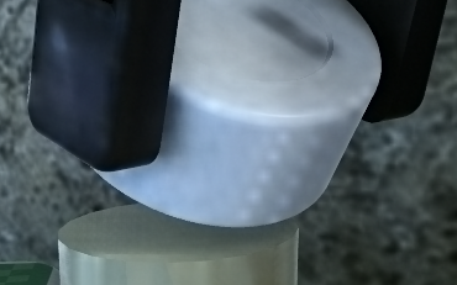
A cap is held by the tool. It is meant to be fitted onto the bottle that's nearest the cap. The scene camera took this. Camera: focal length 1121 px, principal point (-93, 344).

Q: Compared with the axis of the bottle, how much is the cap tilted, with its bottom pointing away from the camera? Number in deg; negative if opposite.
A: 29.1
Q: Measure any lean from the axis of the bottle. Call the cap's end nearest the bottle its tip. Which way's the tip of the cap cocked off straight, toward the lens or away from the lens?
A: Away
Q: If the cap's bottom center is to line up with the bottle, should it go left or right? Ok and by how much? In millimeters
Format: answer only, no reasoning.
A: 3 mm left
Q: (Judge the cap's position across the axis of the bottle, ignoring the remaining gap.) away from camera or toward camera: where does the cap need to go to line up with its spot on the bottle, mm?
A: toward camera, 2 mm
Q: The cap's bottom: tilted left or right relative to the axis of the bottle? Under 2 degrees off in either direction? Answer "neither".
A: Left
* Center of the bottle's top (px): (174, 228)
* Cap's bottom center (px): (196, 128)
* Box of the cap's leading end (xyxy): [60, 41, 331, 228]
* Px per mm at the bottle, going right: 6.8
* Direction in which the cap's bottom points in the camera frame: [-0.13, 0.61, 0.78]
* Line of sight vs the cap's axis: 53.1 degrees
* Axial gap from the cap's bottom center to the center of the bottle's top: 15 mm
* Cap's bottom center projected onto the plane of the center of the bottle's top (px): (196, 223)
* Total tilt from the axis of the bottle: 34.1 degrees
